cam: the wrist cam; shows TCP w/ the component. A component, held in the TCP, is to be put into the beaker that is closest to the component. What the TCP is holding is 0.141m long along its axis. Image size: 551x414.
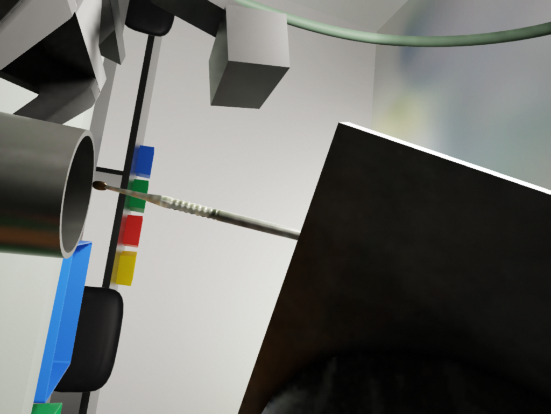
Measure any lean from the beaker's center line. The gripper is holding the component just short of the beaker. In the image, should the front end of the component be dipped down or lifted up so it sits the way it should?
down
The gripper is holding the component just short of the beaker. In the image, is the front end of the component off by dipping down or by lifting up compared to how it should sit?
up
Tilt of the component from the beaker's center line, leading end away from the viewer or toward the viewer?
Away
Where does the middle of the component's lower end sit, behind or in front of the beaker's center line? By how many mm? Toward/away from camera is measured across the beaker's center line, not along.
2.0 mm in front
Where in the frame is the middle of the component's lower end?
(92, 184)
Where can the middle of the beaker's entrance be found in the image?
(79, 194)
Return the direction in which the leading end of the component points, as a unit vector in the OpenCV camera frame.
[-0.96, -0.25, -0.12]
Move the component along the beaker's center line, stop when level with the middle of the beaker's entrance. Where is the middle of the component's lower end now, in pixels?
(80, 182)
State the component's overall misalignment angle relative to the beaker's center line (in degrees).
12
